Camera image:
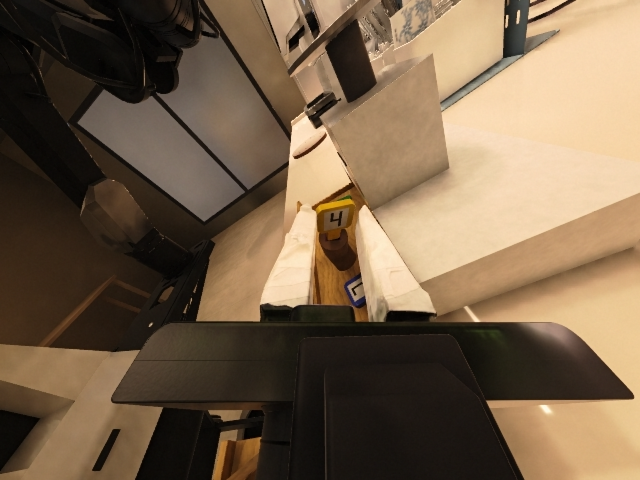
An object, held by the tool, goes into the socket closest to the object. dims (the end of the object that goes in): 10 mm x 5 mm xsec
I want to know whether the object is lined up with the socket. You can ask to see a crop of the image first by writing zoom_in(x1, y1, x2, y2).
zoom_in(280, 180, 380, 280)
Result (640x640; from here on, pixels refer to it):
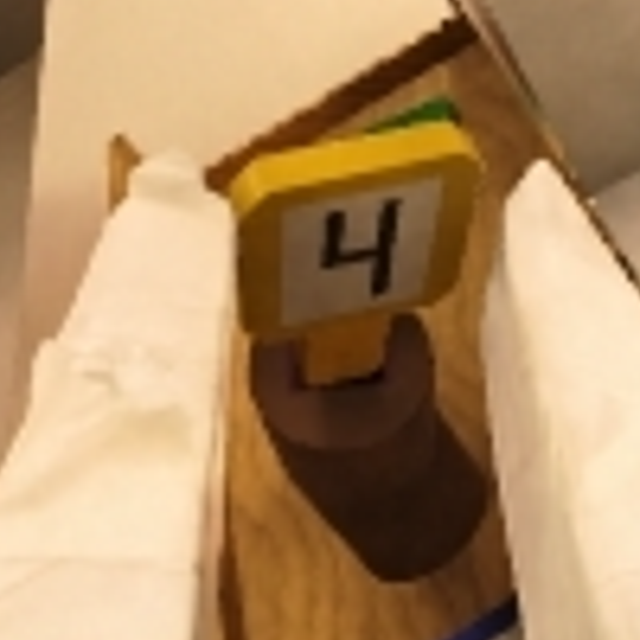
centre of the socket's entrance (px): (338, 362)
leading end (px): (337, 371)
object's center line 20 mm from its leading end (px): (347, 273)
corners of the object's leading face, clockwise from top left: (299, 366), (366, 351), (376, 376), (308, 392)
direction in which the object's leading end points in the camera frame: [0.00, 0.55, 0.84]
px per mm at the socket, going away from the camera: 7.1
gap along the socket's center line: 2.2 mm
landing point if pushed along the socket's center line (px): (339, 378)
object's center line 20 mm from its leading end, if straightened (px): (321, 302)
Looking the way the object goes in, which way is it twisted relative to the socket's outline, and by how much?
Counterclockwise, 14°
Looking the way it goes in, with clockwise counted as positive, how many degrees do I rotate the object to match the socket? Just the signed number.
+14
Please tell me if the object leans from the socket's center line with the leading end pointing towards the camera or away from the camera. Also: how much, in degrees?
9 deg towards
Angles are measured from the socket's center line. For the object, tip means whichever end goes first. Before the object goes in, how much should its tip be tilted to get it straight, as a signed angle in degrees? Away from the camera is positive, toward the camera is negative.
+9°
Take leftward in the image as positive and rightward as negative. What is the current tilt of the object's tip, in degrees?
10°
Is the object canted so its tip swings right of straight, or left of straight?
Left
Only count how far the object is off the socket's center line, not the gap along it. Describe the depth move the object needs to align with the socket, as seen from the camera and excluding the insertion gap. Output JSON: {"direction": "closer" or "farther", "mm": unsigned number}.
{"direction": "farther", "mm": 2.2}
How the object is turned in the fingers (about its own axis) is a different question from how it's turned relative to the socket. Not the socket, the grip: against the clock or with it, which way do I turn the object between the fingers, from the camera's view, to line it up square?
with
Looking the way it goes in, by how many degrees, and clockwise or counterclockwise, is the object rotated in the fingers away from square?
It's rotated 16° counterclockwise away from square.
